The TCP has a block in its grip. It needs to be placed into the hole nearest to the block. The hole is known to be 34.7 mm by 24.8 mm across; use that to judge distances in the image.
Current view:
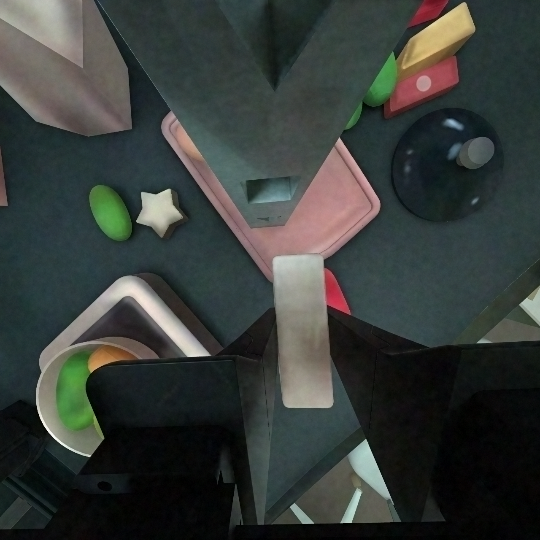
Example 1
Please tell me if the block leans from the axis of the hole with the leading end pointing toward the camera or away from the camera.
Away

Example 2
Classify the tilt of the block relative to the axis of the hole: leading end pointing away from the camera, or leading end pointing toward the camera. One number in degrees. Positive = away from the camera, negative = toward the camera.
3

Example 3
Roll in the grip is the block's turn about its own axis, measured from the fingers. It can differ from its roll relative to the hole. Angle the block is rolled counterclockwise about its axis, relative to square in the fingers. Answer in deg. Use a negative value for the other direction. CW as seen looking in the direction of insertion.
-2

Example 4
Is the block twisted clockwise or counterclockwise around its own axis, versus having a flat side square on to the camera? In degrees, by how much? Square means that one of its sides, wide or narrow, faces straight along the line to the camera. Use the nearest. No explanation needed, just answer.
Clockwise, 7 deg

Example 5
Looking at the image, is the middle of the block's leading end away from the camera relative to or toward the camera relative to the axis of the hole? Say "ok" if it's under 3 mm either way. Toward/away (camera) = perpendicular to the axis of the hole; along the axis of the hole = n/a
Away

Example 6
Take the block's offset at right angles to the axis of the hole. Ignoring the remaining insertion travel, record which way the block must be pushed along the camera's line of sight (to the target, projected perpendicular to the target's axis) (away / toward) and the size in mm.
Toward, 7.3 mm

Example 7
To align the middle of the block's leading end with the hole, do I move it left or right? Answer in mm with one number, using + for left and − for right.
9.1

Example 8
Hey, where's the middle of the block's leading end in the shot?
x=293, y=255

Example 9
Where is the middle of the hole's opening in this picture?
x=270, y=192

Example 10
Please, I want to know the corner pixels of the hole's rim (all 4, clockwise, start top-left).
x=239, y=180, x=302, y=175, x=291, y=200, x=248, y=203

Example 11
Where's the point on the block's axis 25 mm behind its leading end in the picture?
x=296, y=301

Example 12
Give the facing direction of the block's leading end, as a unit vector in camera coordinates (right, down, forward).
[-0.07, -1.00, -0.03]

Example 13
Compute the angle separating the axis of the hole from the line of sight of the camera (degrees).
73 deg

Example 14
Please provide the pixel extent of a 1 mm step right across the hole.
2.1

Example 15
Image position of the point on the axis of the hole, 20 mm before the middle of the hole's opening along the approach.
x=273, y=234

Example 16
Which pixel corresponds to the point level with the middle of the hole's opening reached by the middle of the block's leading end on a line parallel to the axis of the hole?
x=288, y=194

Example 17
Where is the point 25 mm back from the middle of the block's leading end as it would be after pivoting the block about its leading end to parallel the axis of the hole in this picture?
x=296, y=301
